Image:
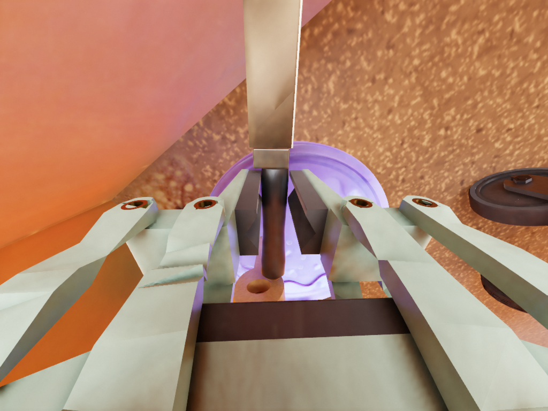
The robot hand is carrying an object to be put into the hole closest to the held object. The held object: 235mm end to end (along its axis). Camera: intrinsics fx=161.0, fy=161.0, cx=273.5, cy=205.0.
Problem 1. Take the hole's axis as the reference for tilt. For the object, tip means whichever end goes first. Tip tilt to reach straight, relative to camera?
4° toward the camera.
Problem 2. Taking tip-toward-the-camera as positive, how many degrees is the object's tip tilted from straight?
-4 degrees
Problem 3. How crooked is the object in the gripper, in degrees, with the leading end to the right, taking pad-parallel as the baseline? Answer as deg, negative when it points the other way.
0
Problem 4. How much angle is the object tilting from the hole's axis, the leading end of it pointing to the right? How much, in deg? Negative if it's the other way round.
-5
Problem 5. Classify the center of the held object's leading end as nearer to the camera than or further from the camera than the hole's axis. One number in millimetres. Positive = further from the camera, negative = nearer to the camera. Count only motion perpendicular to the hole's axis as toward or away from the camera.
3.2
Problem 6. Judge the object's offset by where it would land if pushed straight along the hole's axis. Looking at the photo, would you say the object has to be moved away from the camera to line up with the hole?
No
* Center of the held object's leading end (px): [272, 277]
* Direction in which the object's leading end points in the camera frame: [-0.02, 0.89, 0.46]
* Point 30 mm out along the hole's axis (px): [253, 257]
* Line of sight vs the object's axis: 38°
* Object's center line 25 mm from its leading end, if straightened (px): [270, 254]
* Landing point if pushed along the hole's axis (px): [273, 279]
